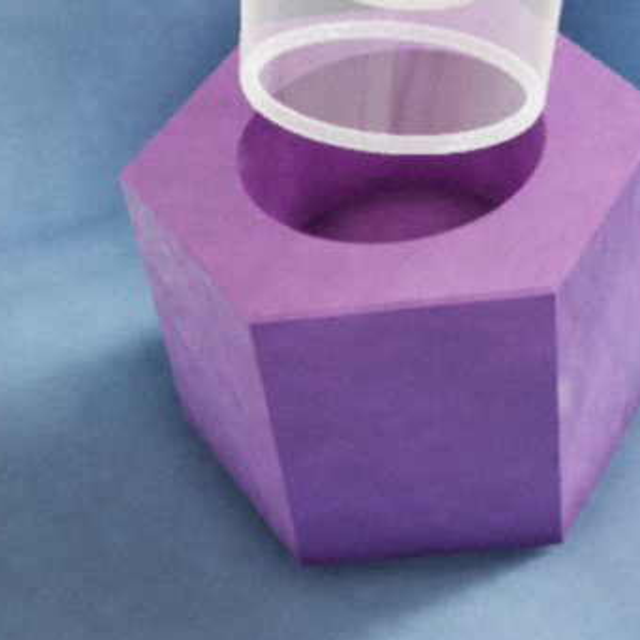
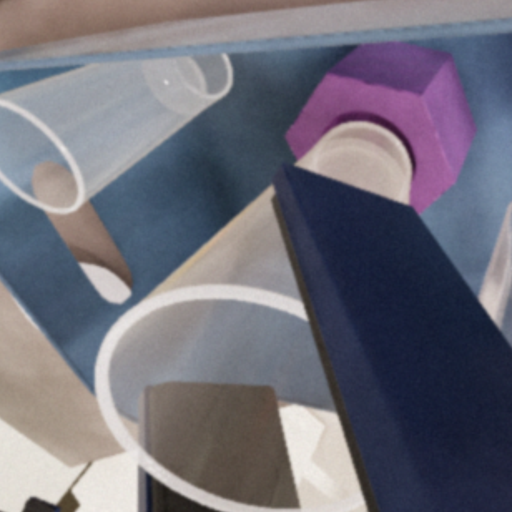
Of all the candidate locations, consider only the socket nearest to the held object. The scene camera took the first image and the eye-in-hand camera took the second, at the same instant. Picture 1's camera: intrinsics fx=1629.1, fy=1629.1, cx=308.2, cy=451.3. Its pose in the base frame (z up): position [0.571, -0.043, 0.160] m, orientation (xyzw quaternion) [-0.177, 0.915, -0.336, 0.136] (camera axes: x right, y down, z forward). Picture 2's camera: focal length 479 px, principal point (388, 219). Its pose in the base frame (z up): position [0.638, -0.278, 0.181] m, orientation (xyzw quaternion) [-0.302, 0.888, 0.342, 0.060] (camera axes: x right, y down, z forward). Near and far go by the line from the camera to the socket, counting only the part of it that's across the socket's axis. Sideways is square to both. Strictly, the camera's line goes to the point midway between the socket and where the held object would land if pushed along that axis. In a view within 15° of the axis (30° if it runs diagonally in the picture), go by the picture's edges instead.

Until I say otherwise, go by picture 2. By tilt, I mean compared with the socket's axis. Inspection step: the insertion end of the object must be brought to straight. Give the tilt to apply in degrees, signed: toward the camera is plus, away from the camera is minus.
16°
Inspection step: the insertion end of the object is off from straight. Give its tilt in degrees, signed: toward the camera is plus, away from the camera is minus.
-16°
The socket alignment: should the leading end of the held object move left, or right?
Left
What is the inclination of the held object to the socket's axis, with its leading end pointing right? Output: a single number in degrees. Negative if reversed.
-4
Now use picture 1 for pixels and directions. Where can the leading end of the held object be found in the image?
(391, 92)
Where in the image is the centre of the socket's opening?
(389, 140)
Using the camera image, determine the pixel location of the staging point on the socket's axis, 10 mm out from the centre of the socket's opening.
(381, 67)
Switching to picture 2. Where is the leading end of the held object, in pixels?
(361, 170)
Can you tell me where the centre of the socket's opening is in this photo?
(366, 159)
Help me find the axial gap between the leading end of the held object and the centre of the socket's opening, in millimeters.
6.8 mm
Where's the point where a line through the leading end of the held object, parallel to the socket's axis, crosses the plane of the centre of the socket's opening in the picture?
(368, 160)
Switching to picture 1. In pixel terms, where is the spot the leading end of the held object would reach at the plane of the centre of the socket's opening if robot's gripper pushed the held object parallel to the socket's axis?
(397, 141)
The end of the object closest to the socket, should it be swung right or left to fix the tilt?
It should be swung right.
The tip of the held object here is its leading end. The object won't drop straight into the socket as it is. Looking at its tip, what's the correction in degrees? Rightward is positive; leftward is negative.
+11°
